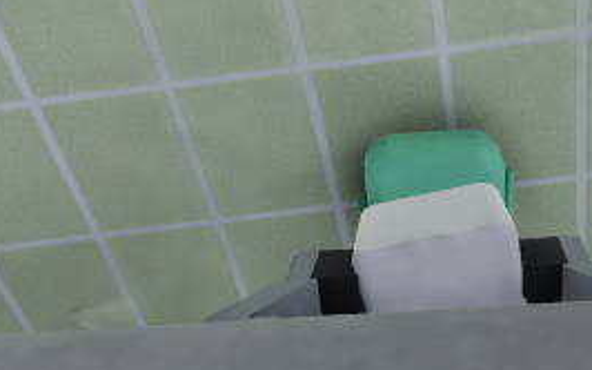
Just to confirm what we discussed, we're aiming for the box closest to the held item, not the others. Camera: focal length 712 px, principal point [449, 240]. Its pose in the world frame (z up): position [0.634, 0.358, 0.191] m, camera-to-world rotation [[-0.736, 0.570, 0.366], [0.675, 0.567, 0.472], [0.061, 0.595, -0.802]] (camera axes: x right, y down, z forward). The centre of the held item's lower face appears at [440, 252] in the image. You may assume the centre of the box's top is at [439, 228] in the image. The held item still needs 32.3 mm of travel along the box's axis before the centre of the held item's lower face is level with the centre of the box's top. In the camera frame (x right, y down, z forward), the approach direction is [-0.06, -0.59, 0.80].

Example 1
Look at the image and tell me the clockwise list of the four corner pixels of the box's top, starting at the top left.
[371, 164], [499, 156], [499, 284], [386, 292]
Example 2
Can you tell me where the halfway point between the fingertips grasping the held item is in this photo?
[440, 270]
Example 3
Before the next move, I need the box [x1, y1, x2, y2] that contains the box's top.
[371, 156, 499, 292]
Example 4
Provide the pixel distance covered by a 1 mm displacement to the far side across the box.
2.8
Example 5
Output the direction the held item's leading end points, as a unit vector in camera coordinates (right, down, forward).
[-0.03, -0.43, 0.90]
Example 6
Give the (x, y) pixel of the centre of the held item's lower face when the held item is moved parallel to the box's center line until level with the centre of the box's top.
[434, 182]
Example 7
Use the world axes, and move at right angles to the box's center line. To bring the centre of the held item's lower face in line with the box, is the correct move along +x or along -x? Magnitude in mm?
10 mm +x
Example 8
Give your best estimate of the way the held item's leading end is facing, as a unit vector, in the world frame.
[0.11, 0.17, -0.98]
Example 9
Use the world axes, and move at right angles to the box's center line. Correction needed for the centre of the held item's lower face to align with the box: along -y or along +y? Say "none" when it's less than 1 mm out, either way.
+y
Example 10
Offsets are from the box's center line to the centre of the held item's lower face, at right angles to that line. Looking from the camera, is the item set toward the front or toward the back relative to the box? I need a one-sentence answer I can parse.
It is set toward the front.
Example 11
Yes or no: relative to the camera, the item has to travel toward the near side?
No
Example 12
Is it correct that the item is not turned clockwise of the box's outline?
Yes
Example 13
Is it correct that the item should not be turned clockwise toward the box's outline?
No
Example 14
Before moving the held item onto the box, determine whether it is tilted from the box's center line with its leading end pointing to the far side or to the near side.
Far side
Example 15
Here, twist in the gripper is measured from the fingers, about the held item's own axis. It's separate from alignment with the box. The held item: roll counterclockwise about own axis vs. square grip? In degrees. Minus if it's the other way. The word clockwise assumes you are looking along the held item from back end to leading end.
9
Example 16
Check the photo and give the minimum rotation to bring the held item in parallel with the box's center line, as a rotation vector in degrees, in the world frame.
[-10, 6, 0]
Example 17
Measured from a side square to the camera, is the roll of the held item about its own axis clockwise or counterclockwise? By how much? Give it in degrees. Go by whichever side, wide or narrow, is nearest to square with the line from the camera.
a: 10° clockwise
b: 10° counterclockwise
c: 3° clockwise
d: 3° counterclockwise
b
